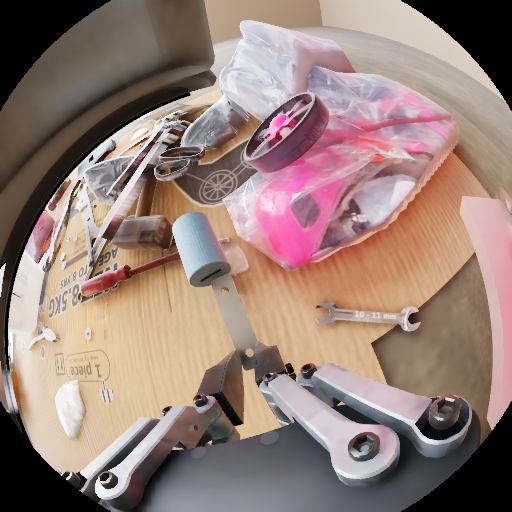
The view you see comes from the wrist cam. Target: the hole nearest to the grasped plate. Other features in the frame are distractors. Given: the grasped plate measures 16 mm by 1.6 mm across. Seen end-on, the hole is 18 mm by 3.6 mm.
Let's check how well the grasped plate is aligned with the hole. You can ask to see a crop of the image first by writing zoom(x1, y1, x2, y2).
zoom(180, 250, 300, 370)
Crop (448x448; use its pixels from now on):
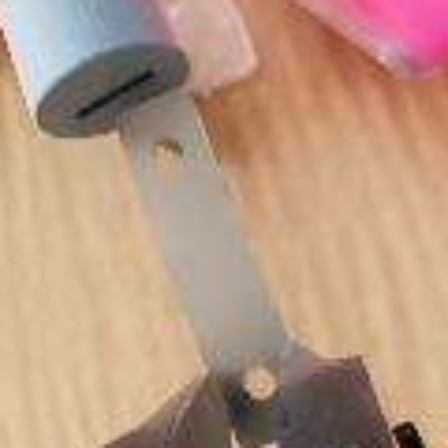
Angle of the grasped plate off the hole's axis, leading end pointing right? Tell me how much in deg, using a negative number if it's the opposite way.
3.9
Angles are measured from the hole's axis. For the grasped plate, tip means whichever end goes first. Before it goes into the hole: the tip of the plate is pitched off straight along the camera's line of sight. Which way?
Toward the lens
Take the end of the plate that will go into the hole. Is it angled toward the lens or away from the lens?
Toward the lens
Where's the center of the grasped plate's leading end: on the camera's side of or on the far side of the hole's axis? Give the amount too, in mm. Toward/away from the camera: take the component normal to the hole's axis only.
1.9 mm to the far side
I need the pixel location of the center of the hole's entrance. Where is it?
[113, 95]
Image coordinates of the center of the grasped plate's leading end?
[149, 102]
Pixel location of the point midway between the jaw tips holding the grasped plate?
[255, 368]
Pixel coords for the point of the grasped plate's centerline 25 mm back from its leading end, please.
[194, 222]
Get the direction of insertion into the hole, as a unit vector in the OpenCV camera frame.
[-0.45, -0.78, 0.43]
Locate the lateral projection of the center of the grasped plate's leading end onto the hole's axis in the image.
[120, 110]
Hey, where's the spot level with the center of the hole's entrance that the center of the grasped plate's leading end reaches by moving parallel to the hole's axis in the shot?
[142, 87]
